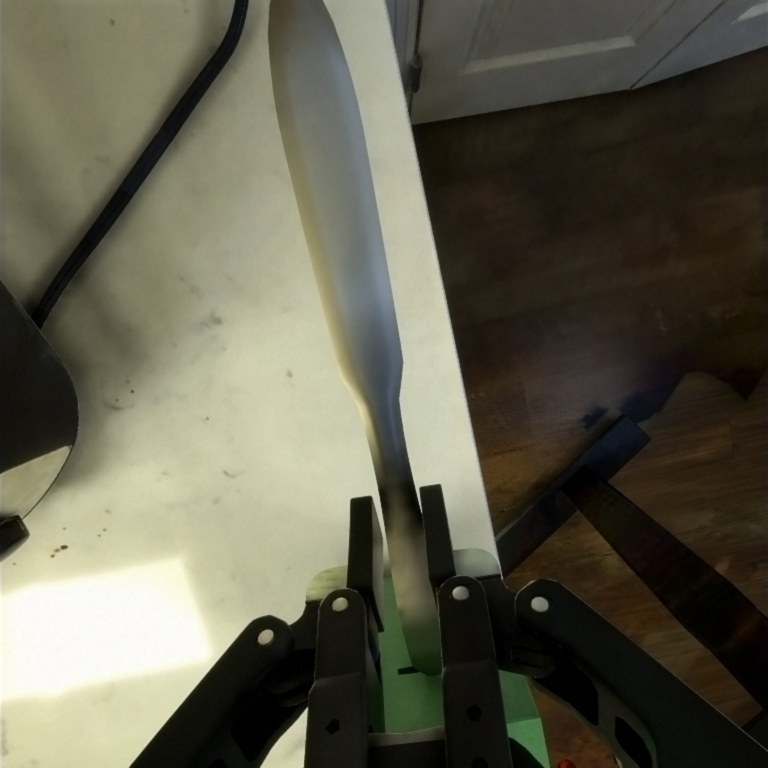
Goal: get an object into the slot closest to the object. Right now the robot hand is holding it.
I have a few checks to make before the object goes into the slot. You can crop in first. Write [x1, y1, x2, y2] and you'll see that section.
[350, 490, 550, 690]
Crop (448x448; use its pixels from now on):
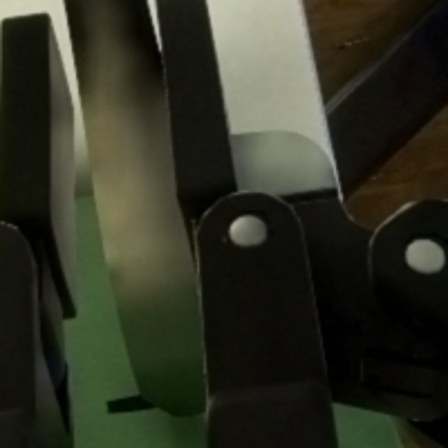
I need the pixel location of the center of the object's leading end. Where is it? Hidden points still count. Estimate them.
[190, 409]
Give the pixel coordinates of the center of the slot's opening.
[155, 400]
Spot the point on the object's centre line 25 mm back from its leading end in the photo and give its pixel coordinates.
[168, 307]
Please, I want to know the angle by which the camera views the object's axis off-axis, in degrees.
38
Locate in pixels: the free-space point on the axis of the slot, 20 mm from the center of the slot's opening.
[132, 299]
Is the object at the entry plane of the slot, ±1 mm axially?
Yes
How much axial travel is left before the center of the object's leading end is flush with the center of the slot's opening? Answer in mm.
1.0 mm
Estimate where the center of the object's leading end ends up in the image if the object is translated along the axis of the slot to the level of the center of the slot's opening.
[191, 414]
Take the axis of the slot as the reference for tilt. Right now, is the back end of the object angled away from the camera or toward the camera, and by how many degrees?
Toward the camera, 15 degrees
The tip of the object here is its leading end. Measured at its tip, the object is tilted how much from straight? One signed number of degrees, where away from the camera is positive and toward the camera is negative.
+15°
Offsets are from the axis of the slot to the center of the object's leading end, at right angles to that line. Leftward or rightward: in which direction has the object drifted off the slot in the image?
Rightward
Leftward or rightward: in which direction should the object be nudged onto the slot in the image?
Leftward
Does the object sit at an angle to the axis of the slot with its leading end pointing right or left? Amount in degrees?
0°
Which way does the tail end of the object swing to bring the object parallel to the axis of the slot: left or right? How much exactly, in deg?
0°
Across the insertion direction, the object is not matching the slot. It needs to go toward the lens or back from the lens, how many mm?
Back from the lens, 5.9 mm.
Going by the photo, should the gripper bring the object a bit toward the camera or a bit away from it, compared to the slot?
A bit away from the camera, 5.9 mm.
